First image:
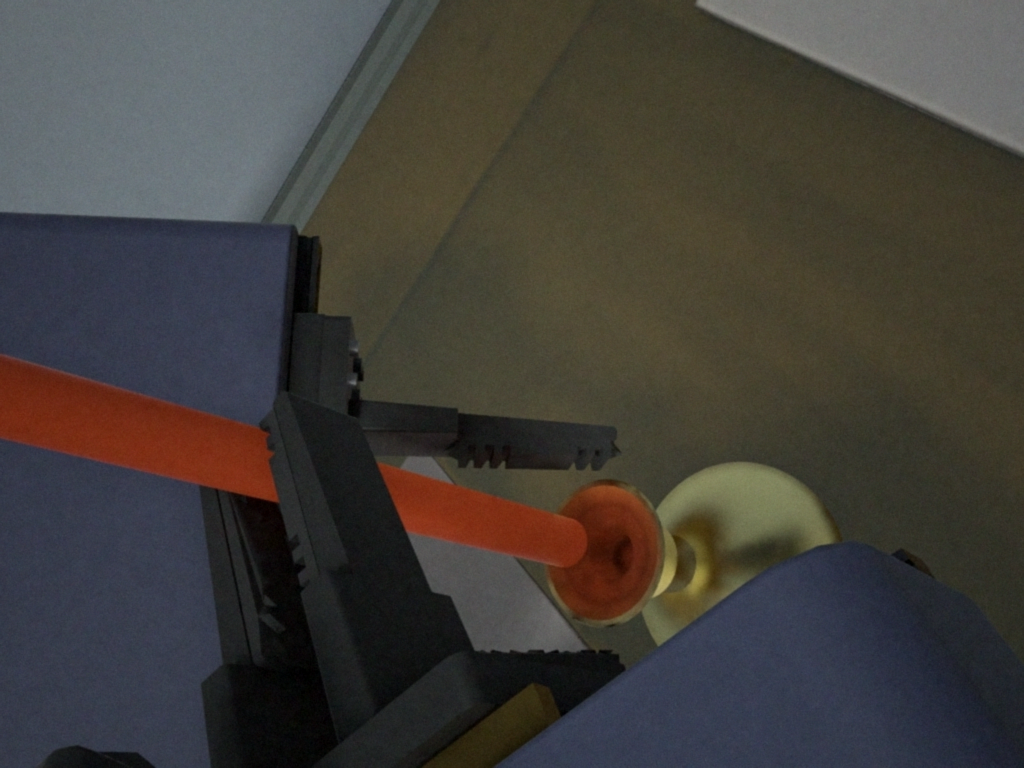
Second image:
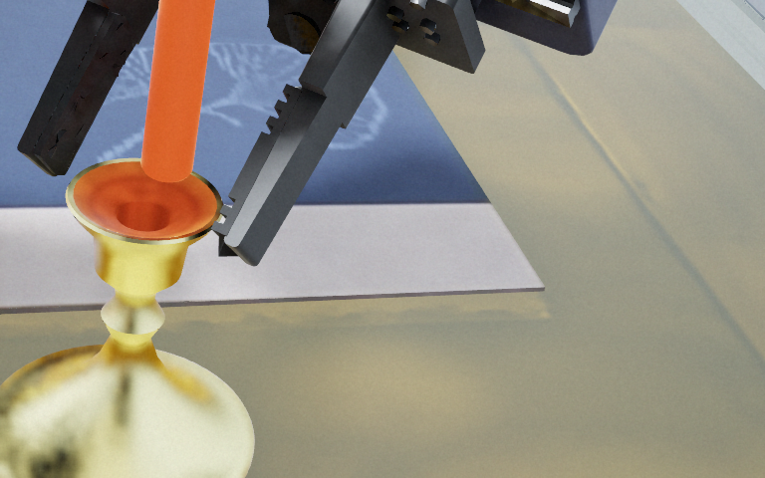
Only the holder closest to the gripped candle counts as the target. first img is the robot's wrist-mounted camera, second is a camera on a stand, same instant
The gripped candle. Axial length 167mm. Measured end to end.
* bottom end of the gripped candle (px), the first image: [568, 543]
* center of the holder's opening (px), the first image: [599, 551]
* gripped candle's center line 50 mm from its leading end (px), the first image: [426, 506]
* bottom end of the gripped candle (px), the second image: [166, 169]
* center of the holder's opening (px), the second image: [145, 197]
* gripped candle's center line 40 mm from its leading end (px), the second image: [186, 11]
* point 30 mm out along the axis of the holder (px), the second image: [158, 79]
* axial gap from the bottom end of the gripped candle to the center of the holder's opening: 6.2 mm
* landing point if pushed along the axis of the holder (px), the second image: [163, 192]
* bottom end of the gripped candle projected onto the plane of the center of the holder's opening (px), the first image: [584, 546]
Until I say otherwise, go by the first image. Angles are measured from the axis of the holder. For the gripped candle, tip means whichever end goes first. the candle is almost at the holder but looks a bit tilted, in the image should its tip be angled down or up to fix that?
its tip should be angled up.
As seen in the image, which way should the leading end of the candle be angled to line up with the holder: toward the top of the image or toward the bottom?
top
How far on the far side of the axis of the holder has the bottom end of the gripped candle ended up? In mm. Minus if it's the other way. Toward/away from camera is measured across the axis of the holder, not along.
+4.8
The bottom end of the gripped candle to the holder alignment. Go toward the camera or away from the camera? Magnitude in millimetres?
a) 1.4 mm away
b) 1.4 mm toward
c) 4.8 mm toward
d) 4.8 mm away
c
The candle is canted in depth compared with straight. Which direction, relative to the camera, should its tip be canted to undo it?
Toward the camera
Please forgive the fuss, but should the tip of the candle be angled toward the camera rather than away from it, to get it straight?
Yes
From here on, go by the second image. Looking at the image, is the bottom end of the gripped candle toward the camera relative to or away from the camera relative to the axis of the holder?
away
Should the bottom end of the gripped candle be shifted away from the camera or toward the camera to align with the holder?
toward
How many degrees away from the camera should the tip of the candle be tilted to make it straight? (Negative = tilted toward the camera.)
-3°
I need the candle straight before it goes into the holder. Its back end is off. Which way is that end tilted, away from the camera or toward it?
Toward the camera.
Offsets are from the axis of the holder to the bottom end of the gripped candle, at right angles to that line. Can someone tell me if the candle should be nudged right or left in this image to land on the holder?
It should be nudged left.
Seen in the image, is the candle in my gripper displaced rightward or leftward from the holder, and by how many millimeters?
Rightward, 3.8 mm
